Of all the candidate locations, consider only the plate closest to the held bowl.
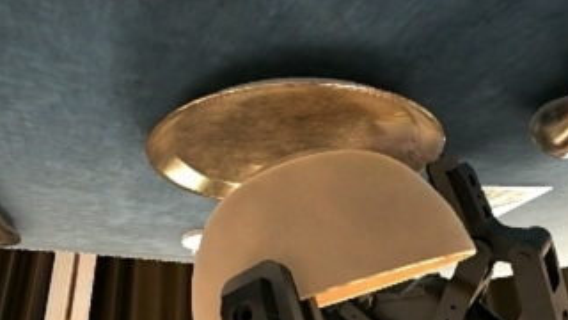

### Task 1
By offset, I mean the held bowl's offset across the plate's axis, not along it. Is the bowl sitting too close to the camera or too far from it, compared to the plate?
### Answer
Too close
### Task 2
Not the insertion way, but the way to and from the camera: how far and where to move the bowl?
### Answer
9.2 mm farther from the camera
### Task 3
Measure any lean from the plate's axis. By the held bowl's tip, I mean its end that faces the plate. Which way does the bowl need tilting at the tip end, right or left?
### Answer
Right
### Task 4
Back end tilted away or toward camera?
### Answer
away
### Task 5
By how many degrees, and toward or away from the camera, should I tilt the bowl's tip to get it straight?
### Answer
2 degrees, away from the camera.
